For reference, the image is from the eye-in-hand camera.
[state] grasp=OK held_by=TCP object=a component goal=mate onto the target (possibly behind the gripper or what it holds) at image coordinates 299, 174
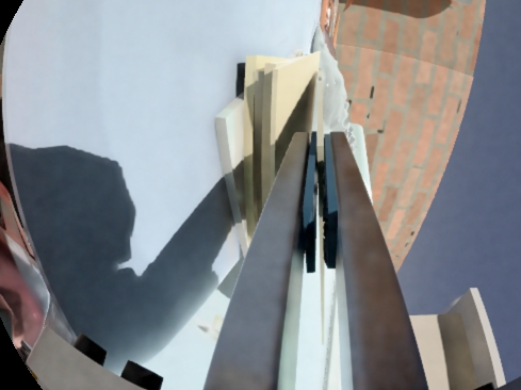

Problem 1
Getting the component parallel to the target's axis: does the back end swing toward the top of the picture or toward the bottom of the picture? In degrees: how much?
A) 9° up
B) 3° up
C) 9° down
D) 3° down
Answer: C
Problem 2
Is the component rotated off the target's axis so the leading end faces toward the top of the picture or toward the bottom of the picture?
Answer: down
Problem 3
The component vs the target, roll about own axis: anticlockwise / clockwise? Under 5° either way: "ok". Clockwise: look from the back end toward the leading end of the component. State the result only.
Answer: ok
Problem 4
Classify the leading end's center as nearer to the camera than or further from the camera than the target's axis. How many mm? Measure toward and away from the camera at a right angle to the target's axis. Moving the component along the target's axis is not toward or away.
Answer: Unclear from this view: somewhere between 14 mm nearer and 17 mm further. I'd look again from closer, or from another side.
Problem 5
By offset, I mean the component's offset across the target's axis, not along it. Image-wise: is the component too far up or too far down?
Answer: Too far down
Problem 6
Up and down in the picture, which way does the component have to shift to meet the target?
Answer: Up
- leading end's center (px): [320, 205]
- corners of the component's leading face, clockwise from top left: [318, 66], [321, 218], [321, 345], [316, 145]
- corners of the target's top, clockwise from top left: [277, 68], [320, 50], [305, 201], [279, 316]
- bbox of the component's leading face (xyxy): [316, 66, 321, 345]
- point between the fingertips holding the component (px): [319, 154]
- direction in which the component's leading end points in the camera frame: [-1.00, 0.01, 0.02]
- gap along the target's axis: 22 mm
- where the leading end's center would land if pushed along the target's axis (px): [294, 201]
